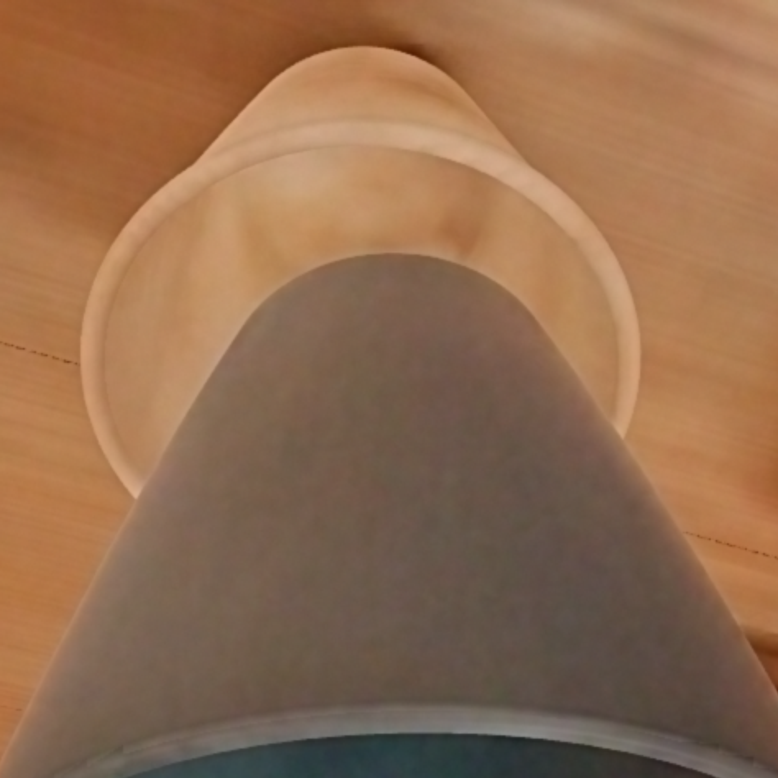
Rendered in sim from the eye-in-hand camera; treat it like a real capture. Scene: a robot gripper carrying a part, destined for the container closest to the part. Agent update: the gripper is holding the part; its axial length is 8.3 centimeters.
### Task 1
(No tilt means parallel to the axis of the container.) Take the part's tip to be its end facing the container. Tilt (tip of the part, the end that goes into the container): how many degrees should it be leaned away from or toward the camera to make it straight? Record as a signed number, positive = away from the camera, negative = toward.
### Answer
5.7°
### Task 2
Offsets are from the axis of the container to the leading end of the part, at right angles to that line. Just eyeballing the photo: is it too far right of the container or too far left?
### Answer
It's too far right.
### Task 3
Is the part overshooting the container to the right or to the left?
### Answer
right
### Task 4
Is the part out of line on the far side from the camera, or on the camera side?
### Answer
On the camera side, 6.5 mm.
